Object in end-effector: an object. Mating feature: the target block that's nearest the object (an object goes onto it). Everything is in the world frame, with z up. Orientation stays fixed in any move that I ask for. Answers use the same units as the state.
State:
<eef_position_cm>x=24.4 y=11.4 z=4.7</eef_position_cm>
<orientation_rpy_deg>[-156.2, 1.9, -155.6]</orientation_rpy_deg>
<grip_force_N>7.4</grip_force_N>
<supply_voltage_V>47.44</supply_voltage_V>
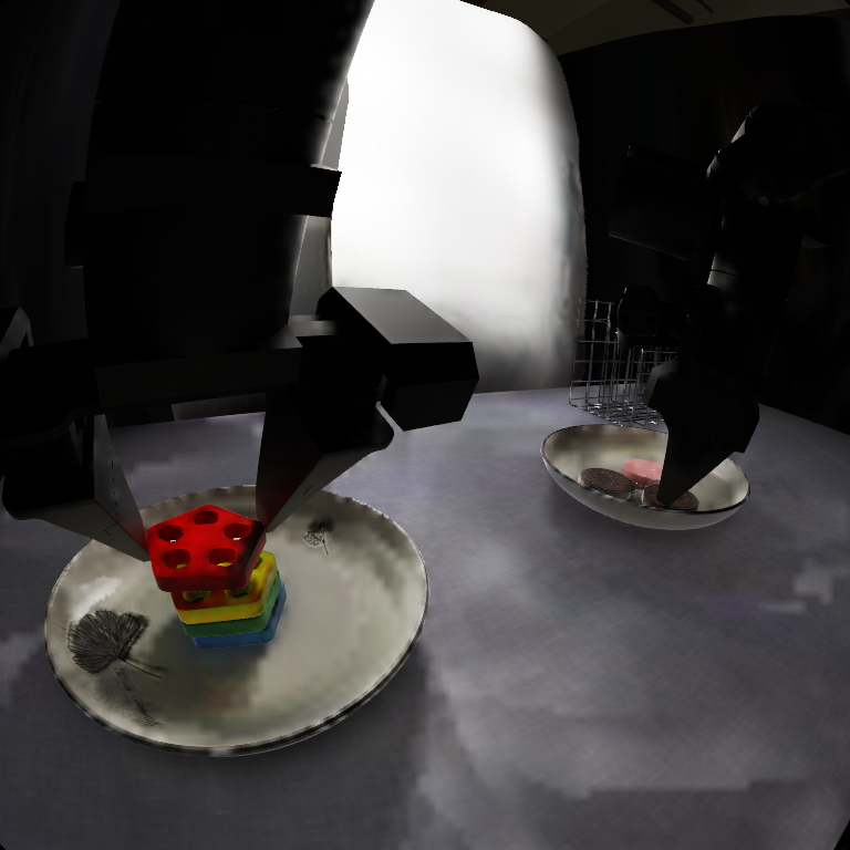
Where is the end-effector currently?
x=24.4 y=11.4 z=4.7
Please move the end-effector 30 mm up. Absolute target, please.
x=24.4 y=11.4 z=7.7
